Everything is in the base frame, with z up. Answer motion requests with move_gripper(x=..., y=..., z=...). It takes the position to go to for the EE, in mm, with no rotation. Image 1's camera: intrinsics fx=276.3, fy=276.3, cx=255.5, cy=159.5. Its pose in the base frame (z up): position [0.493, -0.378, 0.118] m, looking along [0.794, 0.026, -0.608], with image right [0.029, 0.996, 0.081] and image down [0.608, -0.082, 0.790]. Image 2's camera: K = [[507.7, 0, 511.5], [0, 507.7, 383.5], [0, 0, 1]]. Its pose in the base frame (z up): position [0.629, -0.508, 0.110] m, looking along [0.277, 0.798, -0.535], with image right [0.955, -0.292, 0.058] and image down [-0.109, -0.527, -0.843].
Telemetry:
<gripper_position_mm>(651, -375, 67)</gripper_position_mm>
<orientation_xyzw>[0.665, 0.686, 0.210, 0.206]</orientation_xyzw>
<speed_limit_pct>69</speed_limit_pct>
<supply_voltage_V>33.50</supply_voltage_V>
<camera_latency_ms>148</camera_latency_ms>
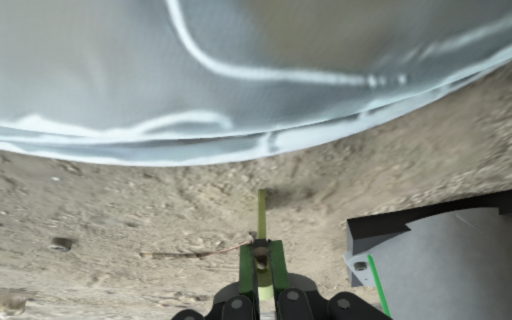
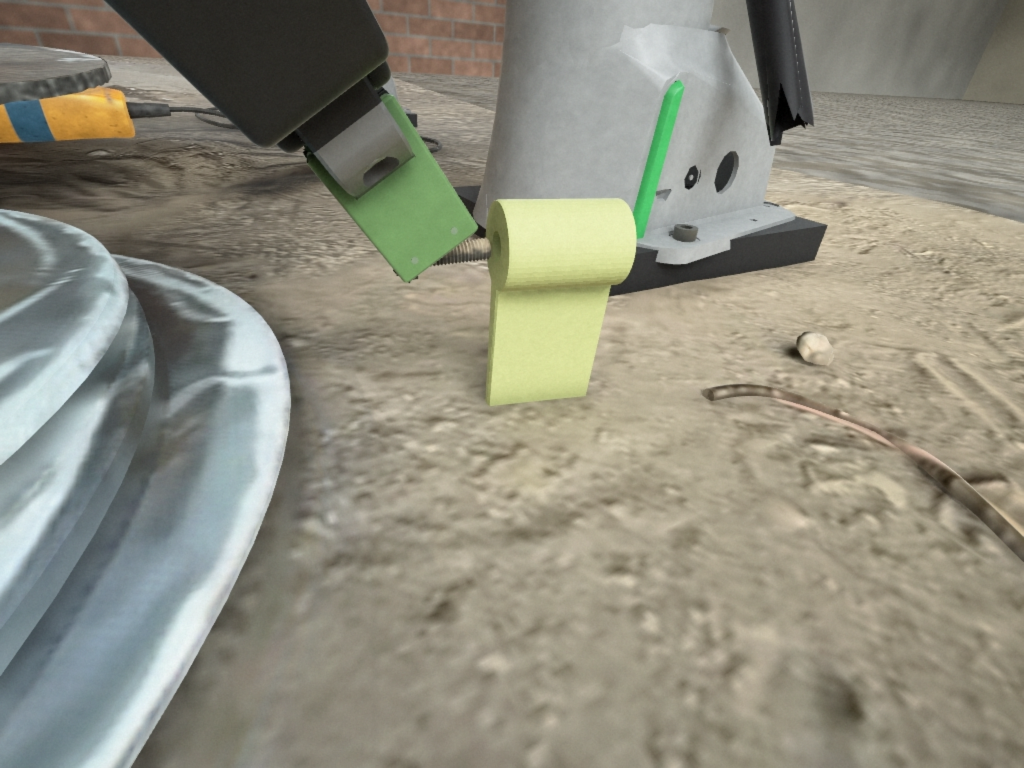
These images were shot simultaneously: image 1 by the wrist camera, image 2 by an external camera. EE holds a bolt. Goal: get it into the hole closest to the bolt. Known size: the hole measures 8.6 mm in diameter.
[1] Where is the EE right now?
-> (651, -375, 67)
